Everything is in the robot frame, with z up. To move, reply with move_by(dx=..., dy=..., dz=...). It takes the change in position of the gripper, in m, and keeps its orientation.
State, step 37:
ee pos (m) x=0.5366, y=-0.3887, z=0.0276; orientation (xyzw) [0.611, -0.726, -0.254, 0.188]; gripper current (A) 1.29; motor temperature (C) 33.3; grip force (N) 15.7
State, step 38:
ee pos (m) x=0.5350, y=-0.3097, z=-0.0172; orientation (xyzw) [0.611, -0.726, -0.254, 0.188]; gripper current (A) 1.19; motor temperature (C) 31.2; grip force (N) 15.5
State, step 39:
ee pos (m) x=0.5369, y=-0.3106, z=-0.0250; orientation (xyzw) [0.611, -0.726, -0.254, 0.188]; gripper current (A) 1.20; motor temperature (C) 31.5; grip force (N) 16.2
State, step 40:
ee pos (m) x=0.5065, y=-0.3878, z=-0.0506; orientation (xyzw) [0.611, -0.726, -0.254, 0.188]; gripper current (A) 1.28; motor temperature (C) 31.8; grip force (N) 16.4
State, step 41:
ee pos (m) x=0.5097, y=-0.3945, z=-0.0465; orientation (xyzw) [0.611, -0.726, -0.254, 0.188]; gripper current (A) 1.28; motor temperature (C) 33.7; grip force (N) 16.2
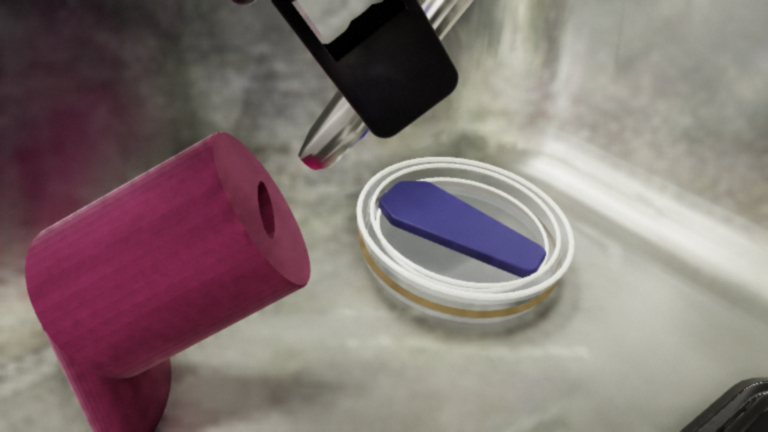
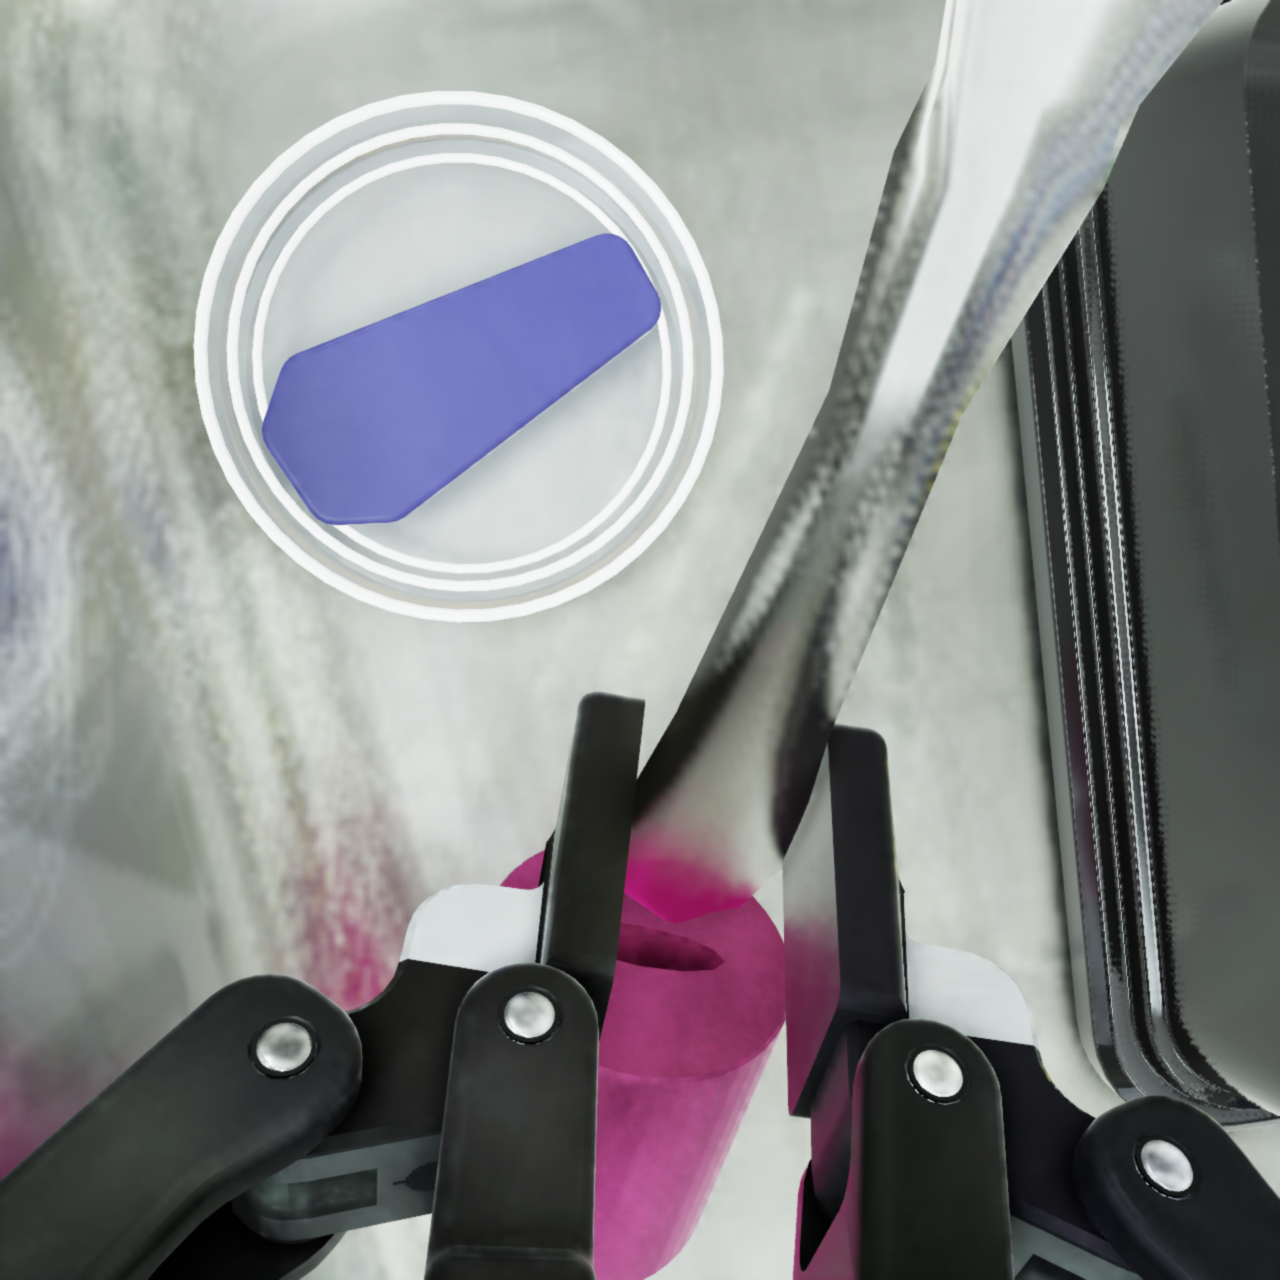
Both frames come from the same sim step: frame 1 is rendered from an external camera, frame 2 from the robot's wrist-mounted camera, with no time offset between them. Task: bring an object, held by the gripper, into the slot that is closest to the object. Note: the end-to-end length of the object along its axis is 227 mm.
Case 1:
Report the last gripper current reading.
1.28 A
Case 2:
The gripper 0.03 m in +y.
move_by(dx=0.0000, dy=0.0300, dz=0.0000)
